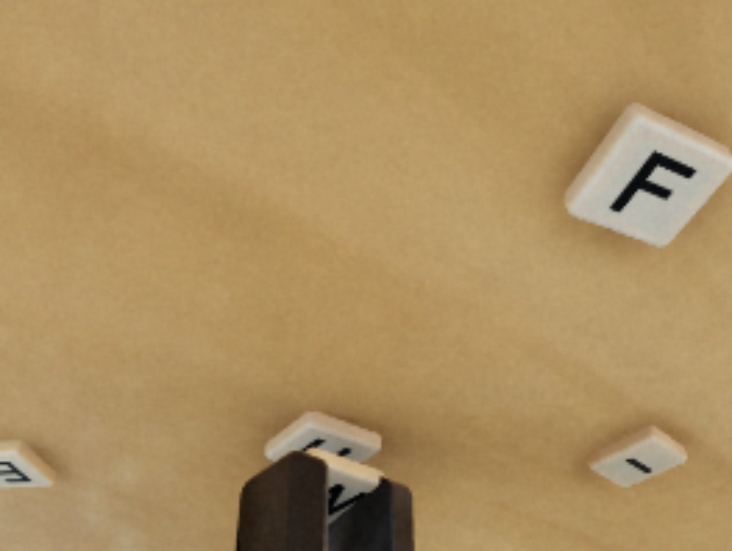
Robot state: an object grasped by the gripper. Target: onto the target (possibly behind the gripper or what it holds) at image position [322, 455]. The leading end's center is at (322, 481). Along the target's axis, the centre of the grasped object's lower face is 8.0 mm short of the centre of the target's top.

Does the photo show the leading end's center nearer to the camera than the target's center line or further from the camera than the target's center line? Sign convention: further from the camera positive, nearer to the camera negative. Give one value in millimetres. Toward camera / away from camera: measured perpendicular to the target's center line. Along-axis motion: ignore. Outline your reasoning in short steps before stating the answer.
Leading end at (322, 481), target at (322, 455)
Gap along the axis ≈ 8.0 mm
Pushed straight on, it lands at (323, 447)
Its miss has a component of 7.9 px nearer to the camera
Scale that way ≈ 2.22 px/mm
Offset = 7.9 / 2.22 = 3.6 mm
=> -3.6
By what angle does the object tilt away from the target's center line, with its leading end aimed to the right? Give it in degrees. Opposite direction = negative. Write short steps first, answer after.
Leading end at (322, 481)
10 mm back along its center line: (327, 523)
If it were straight, that would be at (320, 526)
The difference has a component of 6.3 px to the right
At about 5.09 px/mm, that's 6.3 / 5.09 = 1.2 mm
Its rear end leans asin(1.2 / 10) = 7° that way, so its leading end points to the left
=> -7
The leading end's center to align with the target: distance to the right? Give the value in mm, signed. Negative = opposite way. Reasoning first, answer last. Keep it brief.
Leading end at (322, 481), target at (322, 455)
Gap along the axis ≈ 8.0 mm
Pushed straight on, it lands at (323, 447)
Its miss has a component of 0.2 px to the right
Scale that way ≈ 4.72 px/mm
Offset = 0.2 / 4.72 = 0.0 mm
=> 0.0
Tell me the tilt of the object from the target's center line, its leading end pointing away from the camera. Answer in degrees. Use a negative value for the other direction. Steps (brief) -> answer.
If it were straight, the object would be seen about 64° from end-on
It's seen about 56° from end-on
Its rear end leans 64 - 56 = 8° nearer to the camera, so its leading end points further from the camera
=> +8
